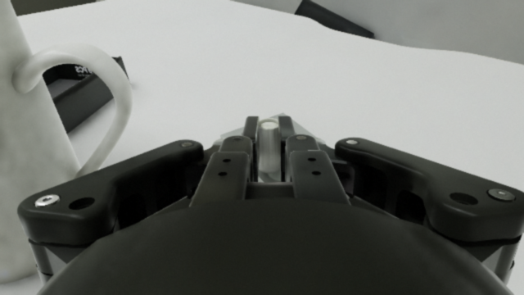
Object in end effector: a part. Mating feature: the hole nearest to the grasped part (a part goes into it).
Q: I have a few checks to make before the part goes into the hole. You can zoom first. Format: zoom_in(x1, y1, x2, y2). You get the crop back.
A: zoom_in(240, 110, 340, 210)
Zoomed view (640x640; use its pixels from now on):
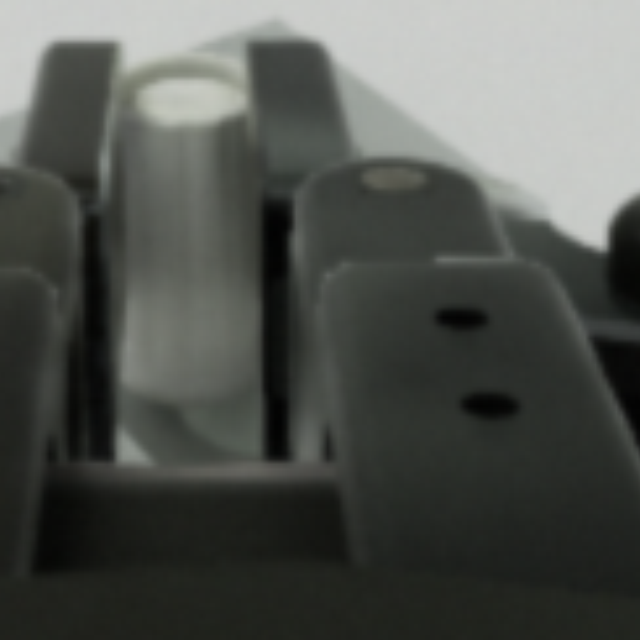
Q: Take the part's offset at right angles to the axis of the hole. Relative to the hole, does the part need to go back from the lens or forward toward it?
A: Forward toward the lens, 2.5 mm.
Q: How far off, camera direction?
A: 2.5 mm too far from the camera.
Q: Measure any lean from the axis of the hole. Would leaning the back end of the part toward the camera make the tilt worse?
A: No
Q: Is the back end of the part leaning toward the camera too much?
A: No
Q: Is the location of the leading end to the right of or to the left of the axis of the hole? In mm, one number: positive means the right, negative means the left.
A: -7.2
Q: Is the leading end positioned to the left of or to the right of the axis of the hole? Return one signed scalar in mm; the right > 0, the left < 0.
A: -7.2
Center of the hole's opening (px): (276, 386)
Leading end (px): (195, 363)
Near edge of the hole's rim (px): (278, 458)
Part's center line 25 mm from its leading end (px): (186, 117)
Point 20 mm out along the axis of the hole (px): (276, 204)
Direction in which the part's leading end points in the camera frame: [0.04, 0.85, 0.52]
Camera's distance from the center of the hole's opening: 17.7 cm
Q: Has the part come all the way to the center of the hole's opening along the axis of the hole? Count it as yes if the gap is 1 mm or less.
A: Yes
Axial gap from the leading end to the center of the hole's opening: 0.7 mm
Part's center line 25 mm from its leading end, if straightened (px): (188, 132)
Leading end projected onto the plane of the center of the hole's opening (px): (195, 369)
